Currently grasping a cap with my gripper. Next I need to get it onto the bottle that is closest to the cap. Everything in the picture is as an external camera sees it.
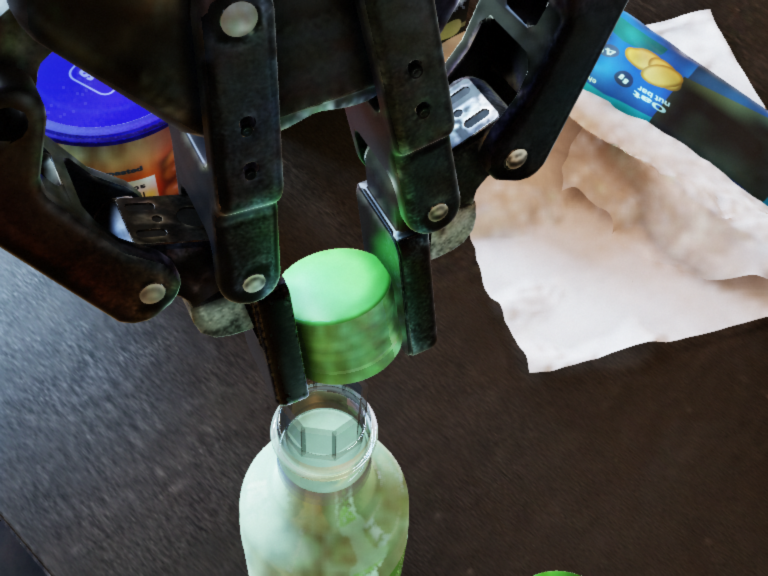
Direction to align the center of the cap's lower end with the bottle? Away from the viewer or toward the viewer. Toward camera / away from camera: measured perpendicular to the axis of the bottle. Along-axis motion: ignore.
toward
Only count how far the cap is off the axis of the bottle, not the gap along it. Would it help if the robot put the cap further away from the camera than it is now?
No
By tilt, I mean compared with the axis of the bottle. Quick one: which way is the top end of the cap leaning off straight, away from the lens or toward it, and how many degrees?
Away from the lens, 17.5°
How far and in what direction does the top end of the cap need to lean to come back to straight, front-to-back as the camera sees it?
17.5° toward the camera
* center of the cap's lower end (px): (345, 344)
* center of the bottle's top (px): (324, 396)
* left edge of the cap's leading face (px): (289, 351)
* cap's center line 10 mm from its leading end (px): (337, 310)
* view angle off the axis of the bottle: 26.9°
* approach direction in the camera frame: [-0.04, 0.54, 0.84]
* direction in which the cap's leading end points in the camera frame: [0.15, 0.76, 0.64]
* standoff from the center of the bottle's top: 10.0 mm
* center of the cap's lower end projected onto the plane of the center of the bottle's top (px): (345, 365)
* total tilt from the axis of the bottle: 20.4°
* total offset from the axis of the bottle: 9.2 mm
